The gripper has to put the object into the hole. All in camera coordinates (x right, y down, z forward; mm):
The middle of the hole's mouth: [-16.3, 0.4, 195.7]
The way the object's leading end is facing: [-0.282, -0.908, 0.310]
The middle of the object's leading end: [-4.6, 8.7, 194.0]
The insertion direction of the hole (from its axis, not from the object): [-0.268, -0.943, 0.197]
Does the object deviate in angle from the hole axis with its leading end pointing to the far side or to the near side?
far side
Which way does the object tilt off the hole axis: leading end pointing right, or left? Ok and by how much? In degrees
1° left
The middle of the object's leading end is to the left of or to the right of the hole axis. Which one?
right
